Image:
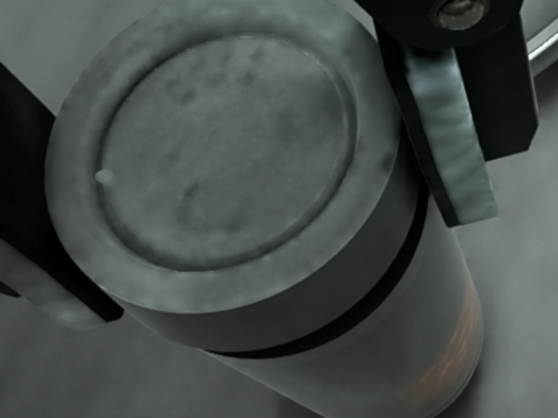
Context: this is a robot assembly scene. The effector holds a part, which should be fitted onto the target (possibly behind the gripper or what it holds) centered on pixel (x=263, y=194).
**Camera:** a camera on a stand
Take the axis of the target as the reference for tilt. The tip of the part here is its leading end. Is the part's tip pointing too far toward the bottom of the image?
Yes
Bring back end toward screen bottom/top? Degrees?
Toward screen bottom, 9°
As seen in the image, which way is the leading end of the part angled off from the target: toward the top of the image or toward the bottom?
bottom
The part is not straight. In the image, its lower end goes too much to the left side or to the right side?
right
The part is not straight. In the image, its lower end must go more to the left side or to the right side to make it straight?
left
